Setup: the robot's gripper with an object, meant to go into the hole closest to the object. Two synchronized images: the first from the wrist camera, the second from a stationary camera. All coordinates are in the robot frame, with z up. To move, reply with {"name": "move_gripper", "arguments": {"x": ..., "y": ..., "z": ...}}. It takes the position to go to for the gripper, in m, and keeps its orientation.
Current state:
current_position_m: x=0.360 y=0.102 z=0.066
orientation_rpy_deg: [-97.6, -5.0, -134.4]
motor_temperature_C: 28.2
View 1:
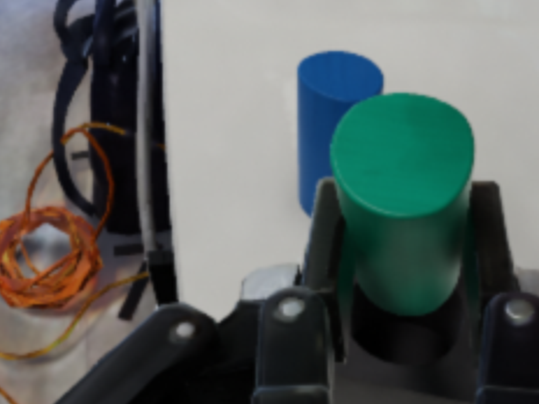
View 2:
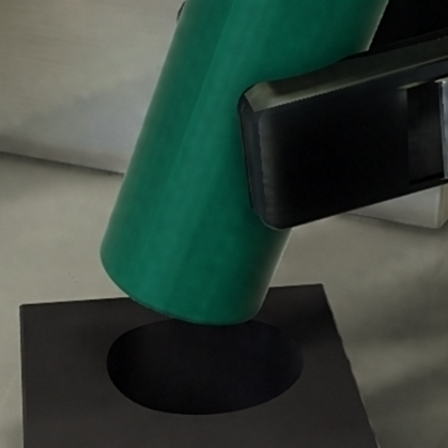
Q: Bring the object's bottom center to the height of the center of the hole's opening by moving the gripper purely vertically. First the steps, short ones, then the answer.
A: Now at x=0.360 y=0.102 z=0.066
Move by x=0.000 y=0.000 z=-0.016
x: 0.360 + 0.000 = 0.360
y: 0.102 + 0.000 = 0.102
z: 0.066 - 0.016 = 0.050
Answer: {"name": "move_gripper", "arguments": {"x": 0.360, "y": 0.102, "z": 0.050}}
